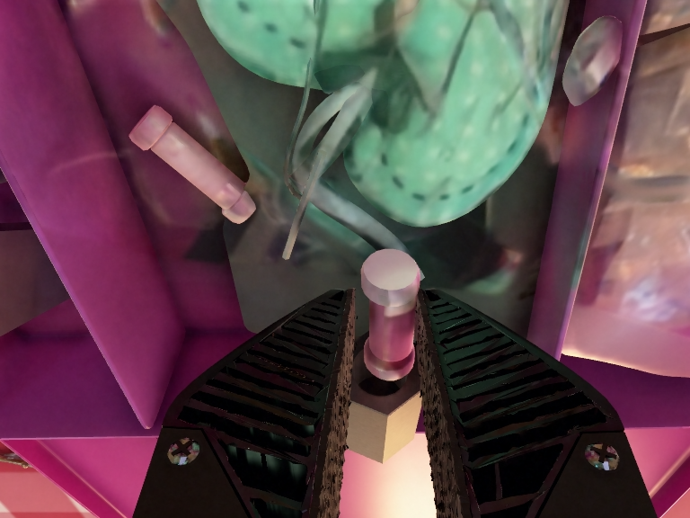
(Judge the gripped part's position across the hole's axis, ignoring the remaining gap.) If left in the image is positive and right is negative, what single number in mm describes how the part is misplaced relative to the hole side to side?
-2 mm
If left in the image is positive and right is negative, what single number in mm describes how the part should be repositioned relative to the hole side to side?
+2 mm
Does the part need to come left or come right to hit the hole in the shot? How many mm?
Left, 2 mm
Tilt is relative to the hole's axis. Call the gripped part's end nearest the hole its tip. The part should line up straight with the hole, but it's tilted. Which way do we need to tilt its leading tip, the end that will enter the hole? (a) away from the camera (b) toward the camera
a
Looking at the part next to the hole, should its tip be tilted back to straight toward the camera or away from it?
Its tip should be tilted back away from the camera.
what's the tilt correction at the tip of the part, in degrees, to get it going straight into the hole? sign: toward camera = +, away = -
-6°
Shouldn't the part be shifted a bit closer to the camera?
Yes
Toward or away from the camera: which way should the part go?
Toward the camera
